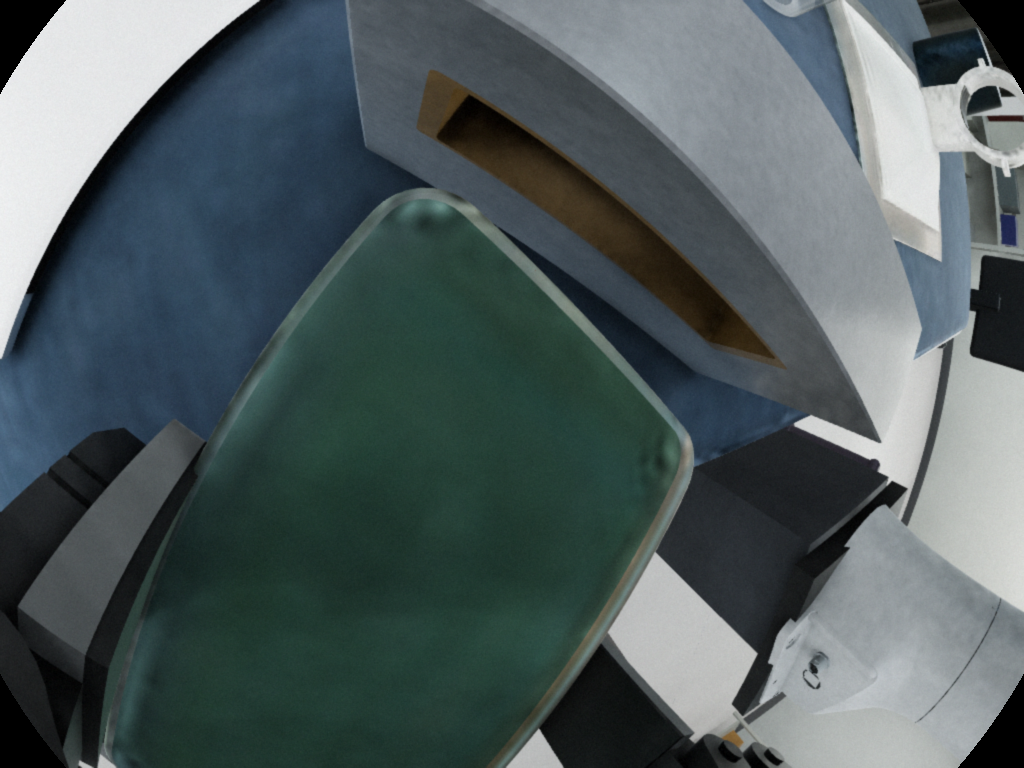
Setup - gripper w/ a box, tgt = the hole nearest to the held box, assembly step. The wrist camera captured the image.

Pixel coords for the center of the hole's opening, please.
(626, 244)

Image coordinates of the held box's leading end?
(569, 340)

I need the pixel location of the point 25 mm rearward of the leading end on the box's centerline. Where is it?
(492, 467)

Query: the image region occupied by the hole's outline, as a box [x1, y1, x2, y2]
[435, 85, 776, 359]

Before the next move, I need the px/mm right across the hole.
5.6

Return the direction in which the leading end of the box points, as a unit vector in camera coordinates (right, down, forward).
[0.51, -0.82, 0.24]

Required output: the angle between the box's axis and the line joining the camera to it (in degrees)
66°

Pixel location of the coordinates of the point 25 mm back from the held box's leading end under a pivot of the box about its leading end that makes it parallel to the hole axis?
(496, 463)

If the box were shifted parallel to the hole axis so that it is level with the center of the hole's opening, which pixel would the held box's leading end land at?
(624, 243)

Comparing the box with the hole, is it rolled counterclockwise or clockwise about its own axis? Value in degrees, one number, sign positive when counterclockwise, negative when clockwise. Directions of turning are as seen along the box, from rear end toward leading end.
-6

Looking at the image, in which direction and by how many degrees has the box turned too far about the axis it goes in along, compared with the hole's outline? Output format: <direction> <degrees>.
clockwise 6

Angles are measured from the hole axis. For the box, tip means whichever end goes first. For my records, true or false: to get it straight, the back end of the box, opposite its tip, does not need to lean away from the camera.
False
